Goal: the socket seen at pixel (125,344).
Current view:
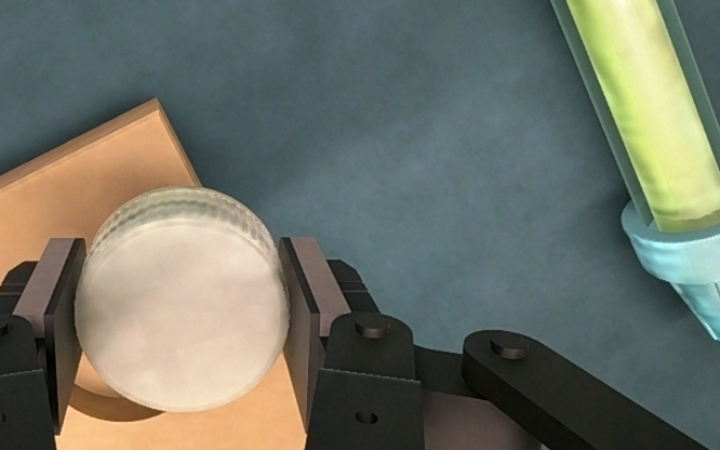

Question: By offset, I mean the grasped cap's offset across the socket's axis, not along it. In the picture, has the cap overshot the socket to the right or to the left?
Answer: It has overshot to the right.
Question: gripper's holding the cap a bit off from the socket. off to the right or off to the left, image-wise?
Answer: to the right
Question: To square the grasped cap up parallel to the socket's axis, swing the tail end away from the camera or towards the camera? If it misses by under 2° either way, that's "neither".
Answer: neither
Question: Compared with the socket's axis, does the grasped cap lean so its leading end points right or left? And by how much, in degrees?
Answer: 4.6° right
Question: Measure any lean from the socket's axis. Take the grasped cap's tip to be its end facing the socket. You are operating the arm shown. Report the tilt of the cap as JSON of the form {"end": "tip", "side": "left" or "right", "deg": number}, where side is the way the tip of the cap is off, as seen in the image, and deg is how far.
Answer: {"end": "tip", "side": "right", "deg": 4.6}
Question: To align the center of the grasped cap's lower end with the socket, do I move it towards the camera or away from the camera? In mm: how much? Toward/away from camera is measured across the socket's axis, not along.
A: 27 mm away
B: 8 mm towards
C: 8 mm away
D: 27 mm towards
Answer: A
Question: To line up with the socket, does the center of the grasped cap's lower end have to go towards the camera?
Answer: no
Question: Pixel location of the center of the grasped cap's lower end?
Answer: [183, 279]
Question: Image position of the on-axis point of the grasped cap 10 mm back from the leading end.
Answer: [182, 299]
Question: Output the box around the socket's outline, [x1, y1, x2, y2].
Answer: [35, 261, 212, 422]
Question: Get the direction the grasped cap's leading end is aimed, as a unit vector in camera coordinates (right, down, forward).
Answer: [0.00, -0.23, 0.97]
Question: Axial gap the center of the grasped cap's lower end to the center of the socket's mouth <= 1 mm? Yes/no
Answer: no
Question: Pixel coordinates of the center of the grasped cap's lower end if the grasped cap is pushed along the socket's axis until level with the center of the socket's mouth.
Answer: [176, 239]
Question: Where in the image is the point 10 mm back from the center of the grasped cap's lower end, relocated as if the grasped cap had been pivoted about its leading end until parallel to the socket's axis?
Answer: [186, 299]
